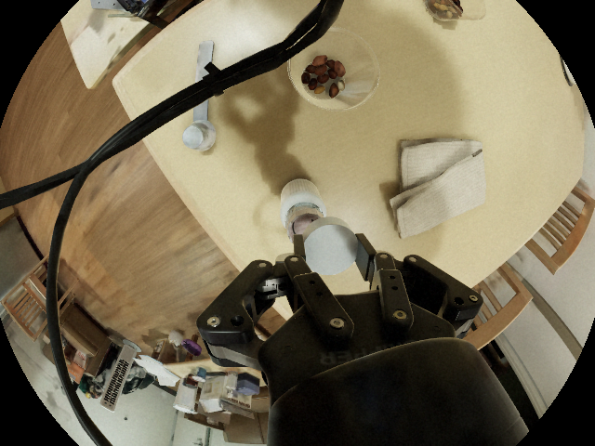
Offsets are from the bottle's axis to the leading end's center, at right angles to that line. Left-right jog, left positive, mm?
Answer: 15 mm
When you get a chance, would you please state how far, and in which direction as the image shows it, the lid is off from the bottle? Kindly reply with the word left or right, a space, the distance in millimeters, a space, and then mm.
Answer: right 15 mm
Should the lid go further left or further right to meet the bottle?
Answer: left
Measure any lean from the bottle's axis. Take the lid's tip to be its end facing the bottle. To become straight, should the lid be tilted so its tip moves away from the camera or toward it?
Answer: It should be tilted so its tip moves toward the camera.
